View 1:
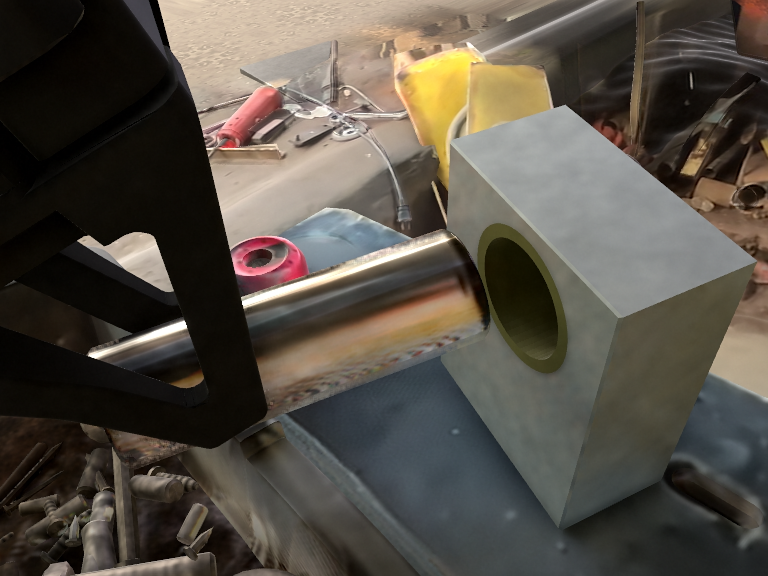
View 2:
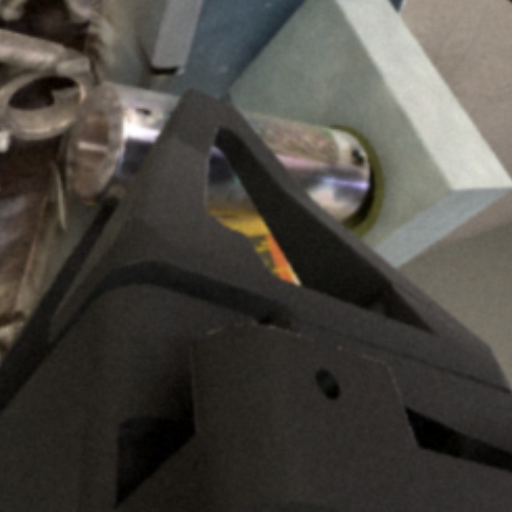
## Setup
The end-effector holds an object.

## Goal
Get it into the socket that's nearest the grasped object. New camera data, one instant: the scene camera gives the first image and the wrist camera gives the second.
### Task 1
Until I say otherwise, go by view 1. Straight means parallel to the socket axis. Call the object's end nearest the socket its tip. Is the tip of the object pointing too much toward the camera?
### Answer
Yes
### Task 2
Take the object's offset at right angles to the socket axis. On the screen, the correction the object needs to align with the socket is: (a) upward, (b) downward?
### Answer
(b) downward
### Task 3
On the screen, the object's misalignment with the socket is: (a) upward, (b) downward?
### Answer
(a) upward
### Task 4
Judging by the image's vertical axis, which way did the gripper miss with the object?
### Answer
Up
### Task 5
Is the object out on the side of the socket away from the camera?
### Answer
Yes
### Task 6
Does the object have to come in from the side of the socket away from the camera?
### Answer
Yes
